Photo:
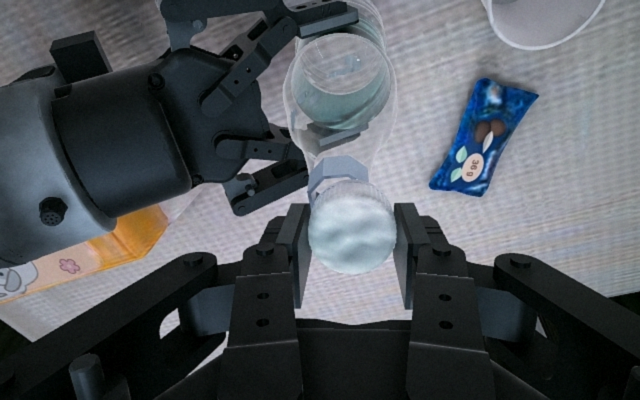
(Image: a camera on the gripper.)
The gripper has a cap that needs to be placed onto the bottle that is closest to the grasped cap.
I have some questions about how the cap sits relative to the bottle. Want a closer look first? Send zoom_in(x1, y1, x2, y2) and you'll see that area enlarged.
zoom_in(300, 140, 450, 290)
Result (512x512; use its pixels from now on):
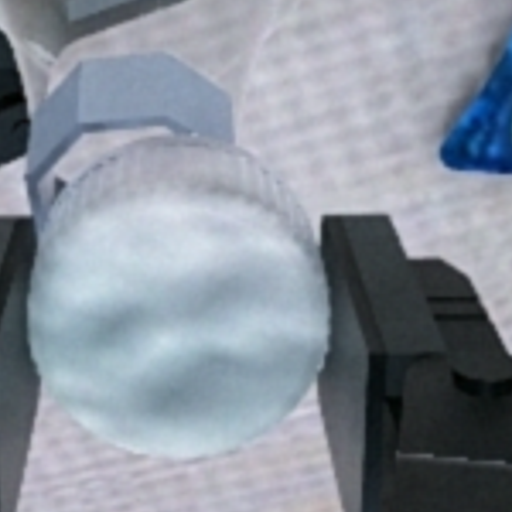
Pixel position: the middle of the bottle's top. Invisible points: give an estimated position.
[134, 204]
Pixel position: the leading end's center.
[177, 265]
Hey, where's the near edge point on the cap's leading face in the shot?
[178, 133]
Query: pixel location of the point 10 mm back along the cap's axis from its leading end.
[177, 302]
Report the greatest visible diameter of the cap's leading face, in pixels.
278
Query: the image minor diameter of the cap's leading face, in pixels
254
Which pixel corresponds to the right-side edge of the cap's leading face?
[317, 266]
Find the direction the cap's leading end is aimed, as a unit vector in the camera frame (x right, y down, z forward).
[0.07, -0.36, 0.93]
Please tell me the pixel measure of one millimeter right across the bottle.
8.6
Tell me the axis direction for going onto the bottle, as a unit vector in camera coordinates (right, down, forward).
[0.05, -0.62, 0.79]
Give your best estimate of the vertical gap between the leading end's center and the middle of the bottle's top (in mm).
8
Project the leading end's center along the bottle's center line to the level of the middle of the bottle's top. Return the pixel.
[176, 220]
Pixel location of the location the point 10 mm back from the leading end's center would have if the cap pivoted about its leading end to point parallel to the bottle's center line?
[178, 326]
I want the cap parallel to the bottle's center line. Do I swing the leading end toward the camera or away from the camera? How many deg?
17° toward
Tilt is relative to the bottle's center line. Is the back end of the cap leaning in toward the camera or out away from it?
toward
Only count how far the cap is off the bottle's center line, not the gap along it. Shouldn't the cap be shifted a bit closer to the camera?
Yes
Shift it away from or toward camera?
Toward
